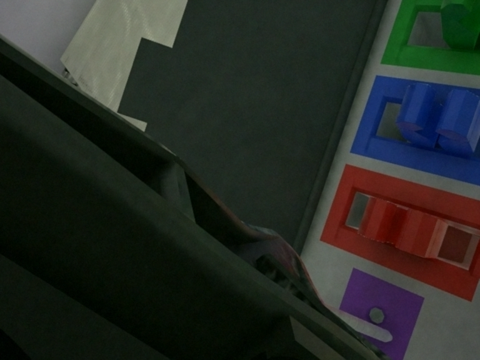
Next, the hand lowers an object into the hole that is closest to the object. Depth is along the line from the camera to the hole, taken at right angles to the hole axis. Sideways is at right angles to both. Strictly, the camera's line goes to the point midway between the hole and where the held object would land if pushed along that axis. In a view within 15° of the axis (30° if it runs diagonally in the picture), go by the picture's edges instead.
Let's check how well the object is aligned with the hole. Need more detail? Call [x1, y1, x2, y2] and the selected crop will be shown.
[330, 250, 440, 360]
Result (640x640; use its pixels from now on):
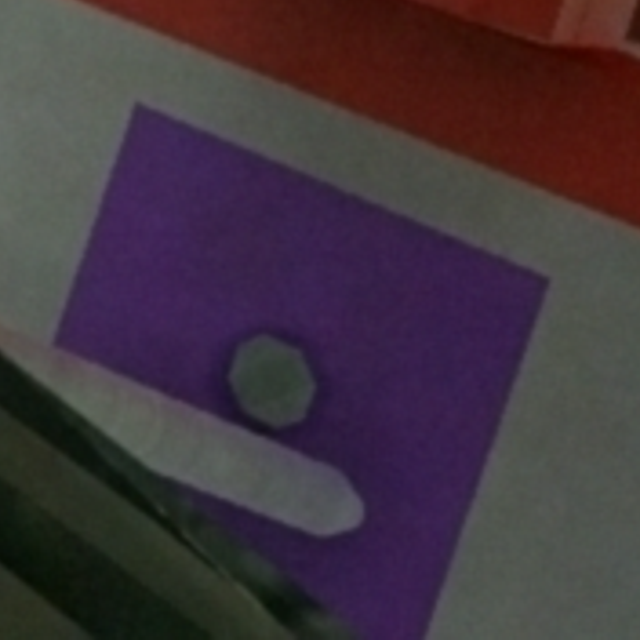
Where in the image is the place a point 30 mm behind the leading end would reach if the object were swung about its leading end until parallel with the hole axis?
(233, 579)
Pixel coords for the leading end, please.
(347, 511)
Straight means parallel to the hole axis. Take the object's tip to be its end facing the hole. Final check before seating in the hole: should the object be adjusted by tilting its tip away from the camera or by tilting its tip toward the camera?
It should be adjusted by tilting its tip 3° away from the camera.
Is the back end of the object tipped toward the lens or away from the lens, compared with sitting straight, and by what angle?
Away from the lens, 3°
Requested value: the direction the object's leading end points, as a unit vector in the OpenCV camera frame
[0.69, 0.42, 0.59]
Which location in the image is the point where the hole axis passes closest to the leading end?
(243, 392)
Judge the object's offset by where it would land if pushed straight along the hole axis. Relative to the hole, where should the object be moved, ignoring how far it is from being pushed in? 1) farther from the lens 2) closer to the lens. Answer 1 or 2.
1
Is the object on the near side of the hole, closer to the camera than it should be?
Yes
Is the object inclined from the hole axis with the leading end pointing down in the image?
Yes
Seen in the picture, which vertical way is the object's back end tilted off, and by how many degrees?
Up, 21°
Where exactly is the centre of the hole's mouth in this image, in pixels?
(263, 384)
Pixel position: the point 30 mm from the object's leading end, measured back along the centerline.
(141, 425)
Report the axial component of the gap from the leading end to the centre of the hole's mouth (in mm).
5.5 mm
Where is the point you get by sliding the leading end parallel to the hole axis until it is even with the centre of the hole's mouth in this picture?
(365, 500)
